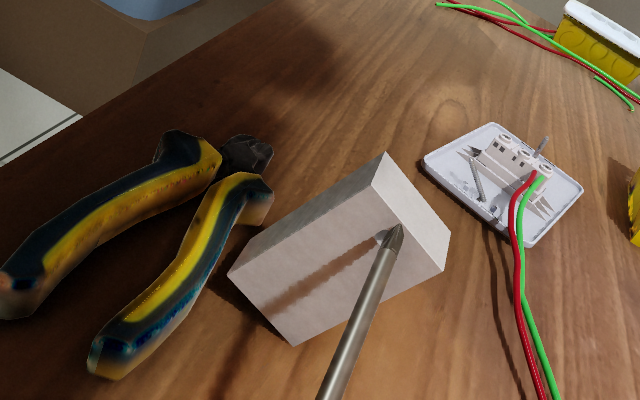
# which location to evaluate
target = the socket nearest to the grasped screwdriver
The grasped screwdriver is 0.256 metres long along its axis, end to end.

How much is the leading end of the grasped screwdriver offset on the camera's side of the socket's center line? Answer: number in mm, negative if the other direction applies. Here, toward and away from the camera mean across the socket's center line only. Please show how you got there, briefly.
Leading end at (399, 224), socket at (385, 238)
Gap along the axis ≈ 1.0 mm
Pushed straight in, it lands at (400, 222)
Its miss has a component of 20.2 px closer to the camera
Scale that way ≈ 2.65 px/mm
Offset = 20.2 / 2.65 = 7.6 mm
Answer: 7.6
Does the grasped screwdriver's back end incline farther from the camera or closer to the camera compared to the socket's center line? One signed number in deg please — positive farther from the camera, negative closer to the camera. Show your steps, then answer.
If it were straight, the grasped screwdriver would be seen about 32° from end-on
It's seen about 42° from end-on
Its back end leans 42 - 32 = 10° farther from the camera, so its leading end points closer to the camera
Answer: 10
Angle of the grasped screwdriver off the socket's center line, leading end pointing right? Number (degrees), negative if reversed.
3
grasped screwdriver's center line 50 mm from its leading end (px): (349, 345)
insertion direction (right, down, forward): [0.27, -0.48, 0.84]
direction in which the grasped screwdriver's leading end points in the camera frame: [0.35, -0.59, 0.73]
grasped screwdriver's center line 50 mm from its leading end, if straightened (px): (367, 327)
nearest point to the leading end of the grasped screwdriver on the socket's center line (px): (384, 240)
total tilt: 10 degrees
